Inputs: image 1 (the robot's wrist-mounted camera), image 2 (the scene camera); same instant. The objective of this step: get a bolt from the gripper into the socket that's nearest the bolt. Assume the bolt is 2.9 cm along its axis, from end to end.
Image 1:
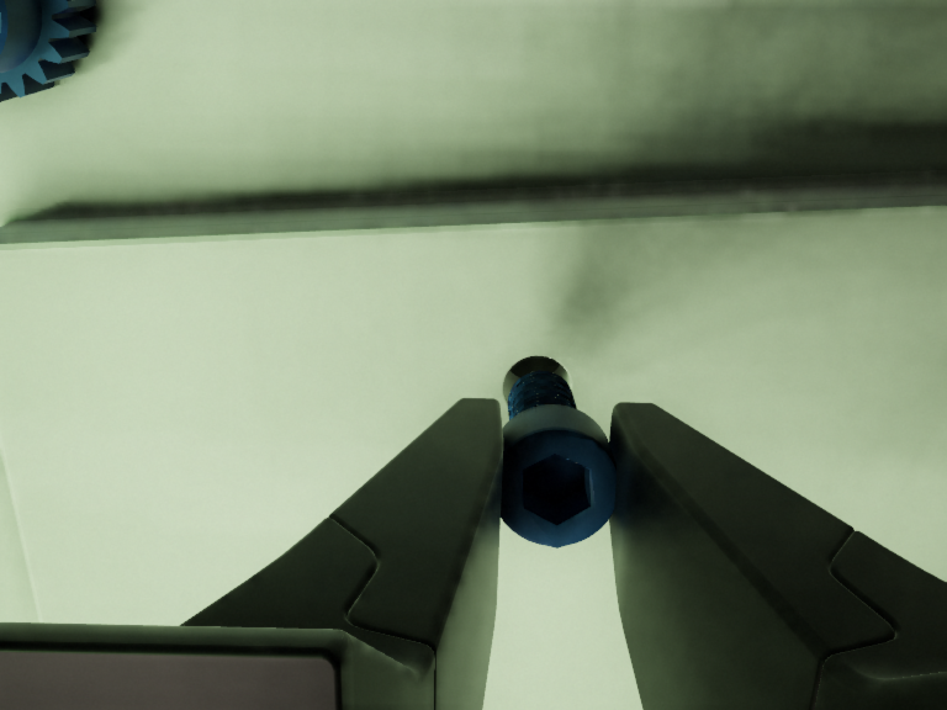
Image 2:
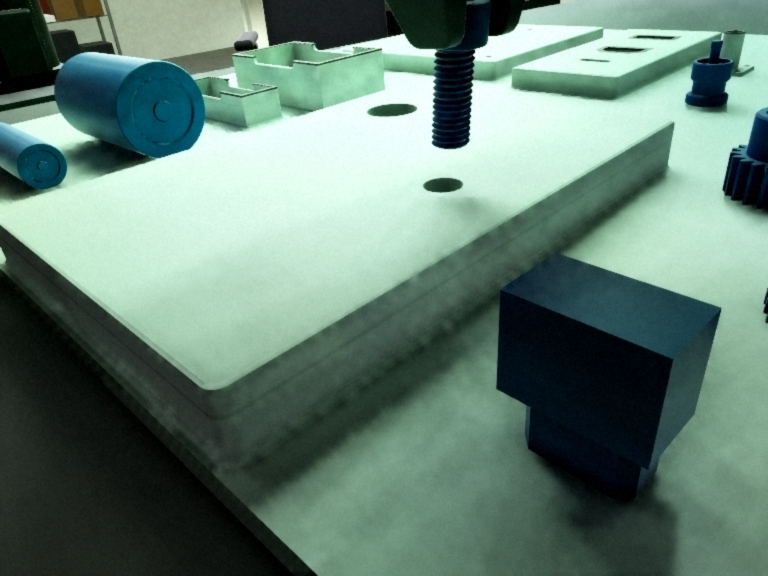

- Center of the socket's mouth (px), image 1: (537, 388)
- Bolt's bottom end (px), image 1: (540, 400)
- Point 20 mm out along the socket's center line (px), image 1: (545, 453)
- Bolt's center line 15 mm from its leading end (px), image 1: (547, 442)
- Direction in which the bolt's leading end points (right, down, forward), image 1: [0.01, -0.27, 0.96]
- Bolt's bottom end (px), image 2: (450, 143)
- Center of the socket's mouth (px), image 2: (442, 184)
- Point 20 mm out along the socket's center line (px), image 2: (440, 95)
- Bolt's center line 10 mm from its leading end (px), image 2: (452, 96)
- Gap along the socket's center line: 10.0 mm
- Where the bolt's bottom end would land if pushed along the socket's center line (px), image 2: (451, 186)
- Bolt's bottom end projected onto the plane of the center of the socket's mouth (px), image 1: (536, 371)
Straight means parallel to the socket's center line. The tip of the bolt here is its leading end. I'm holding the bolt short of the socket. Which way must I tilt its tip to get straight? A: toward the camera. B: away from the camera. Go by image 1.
A
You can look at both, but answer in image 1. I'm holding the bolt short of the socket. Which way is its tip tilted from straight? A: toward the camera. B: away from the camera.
B
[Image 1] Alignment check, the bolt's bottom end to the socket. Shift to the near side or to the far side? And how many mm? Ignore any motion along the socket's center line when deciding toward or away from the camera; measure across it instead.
2.4 mm to the far side
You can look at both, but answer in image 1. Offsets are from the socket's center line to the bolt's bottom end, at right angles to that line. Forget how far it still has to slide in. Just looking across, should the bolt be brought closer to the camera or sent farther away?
farther away
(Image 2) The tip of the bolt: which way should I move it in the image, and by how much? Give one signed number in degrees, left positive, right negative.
-4°
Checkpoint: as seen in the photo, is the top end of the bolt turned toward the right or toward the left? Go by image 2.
right
